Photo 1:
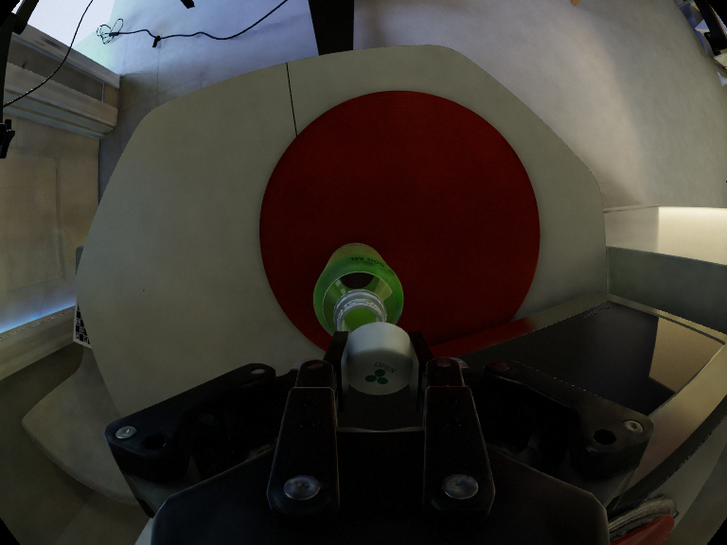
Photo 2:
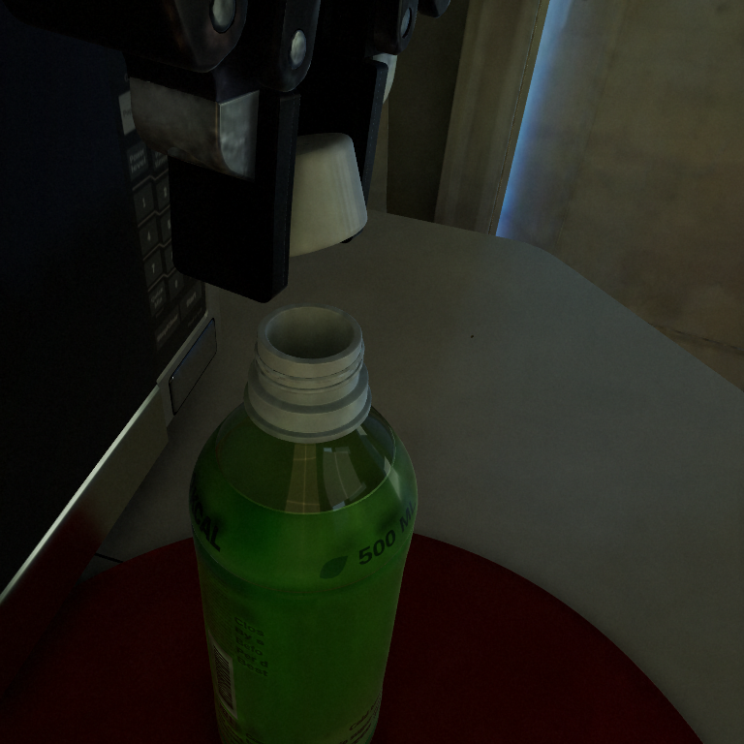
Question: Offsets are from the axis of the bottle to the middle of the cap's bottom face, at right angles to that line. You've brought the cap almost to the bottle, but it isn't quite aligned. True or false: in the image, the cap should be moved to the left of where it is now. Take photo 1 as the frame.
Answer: True
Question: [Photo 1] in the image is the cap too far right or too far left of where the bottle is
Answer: too far right
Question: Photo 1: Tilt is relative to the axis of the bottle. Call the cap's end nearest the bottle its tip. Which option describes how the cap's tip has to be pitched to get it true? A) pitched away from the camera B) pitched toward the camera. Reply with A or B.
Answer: A
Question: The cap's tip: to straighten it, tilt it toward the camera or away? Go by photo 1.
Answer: Away, by 18°.
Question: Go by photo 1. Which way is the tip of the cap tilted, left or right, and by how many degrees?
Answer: Right, 7 degrees
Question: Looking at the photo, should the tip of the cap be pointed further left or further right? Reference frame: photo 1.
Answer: It should be pointed further left.
